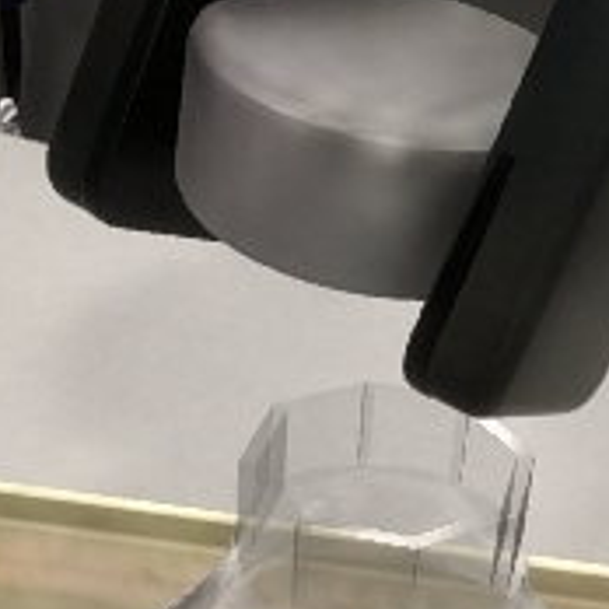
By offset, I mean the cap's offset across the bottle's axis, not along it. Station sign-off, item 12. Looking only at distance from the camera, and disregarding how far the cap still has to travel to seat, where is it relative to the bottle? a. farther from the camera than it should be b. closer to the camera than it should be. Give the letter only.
a

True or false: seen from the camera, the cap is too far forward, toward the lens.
False

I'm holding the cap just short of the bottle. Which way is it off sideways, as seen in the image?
Left.

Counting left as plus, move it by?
-3.2 mm

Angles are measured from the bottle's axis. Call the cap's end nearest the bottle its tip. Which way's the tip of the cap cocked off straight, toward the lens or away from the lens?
Away

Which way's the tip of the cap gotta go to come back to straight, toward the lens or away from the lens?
Toward

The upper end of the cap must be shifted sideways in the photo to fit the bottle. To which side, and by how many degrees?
Left, 6°

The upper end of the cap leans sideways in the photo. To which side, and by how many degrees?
Right, 6°
